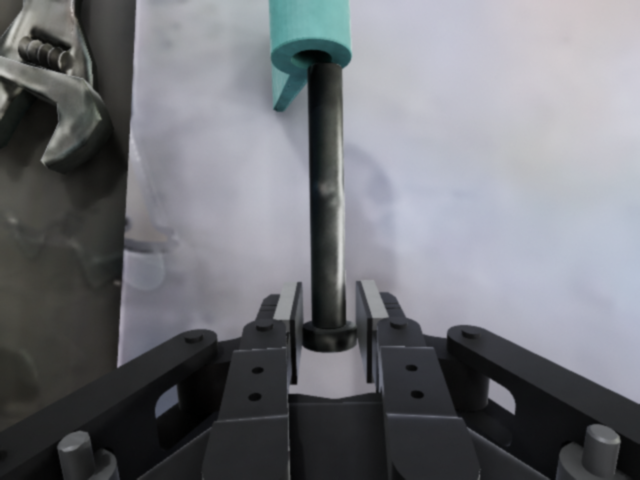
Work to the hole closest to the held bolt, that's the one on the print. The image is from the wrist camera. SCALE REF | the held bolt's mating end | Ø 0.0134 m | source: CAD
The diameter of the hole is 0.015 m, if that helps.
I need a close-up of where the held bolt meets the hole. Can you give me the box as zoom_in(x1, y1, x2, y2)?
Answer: zoom_in(240, 10, 440, 210)
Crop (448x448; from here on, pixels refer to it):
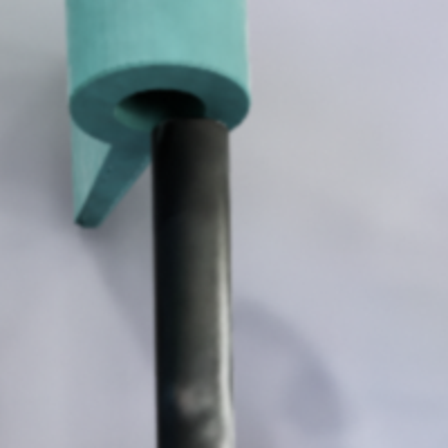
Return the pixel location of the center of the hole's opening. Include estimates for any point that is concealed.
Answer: (160,111)
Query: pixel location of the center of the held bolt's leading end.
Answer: (190,130)
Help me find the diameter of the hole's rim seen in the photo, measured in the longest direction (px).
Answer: 91 px
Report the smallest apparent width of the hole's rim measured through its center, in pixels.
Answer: 43 px
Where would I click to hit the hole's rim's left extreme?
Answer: (114,113)
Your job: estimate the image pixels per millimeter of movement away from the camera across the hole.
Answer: 2.9
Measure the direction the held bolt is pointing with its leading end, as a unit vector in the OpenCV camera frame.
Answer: [-0.02, -1.00, -0.05]
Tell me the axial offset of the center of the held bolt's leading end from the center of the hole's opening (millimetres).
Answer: 2 mm
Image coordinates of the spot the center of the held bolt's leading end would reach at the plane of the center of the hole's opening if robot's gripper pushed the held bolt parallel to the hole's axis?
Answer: (189,121)
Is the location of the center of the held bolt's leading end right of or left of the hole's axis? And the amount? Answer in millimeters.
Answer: right, 5 mm
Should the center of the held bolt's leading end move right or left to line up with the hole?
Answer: left
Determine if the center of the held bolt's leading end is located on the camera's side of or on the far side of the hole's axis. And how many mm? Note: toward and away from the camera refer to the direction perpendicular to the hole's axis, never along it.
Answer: far side, 4 mm
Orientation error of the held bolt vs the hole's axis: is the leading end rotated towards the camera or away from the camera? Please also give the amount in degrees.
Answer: towards, 4°
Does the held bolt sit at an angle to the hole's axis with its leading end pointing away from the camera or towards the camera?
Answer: towards
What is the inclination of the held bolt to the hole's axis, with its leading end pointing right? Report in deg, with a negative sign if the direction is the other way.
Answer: 1
